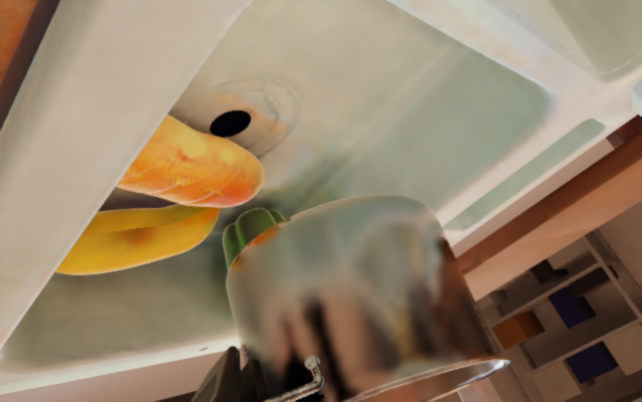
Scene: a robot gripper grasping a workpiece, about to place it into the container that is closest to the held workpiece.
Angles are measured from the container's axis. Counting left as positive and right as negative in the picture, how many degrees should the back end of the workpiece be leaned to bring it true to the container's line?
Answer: -6°
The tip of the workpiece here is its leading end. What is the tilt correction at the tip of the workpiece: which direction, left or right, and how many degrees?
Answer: Left, 6°
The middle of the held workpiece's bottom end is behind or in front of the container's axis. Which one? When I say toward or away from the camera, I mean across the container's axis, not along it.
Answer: Behind
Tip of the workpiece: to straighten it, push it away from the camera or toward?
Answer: Toward
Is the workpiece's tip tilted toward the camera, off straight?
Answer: No.
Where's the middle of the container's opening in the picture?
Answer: (287, 237)
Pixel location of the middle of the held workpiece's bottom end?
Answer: (330, 247)
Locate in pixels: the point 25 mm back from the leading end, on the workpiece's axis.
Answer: (349, 303)
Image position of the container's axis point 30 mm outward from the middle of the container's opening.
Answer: (317, 306)
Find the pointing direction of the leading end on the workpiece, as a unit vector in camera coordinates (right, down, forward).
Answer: [-0.30, -0.84, 0.46]
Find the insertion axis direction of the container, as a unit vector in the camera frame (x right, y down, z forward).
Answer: [-0.40, -0.82, 0.41]
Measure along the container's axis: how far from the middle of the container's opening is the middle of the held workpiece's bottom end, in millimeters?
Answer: 6.3 mm
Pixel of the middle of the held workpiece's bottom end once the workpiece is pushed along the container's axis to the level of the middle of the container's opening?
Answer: (323, 234)
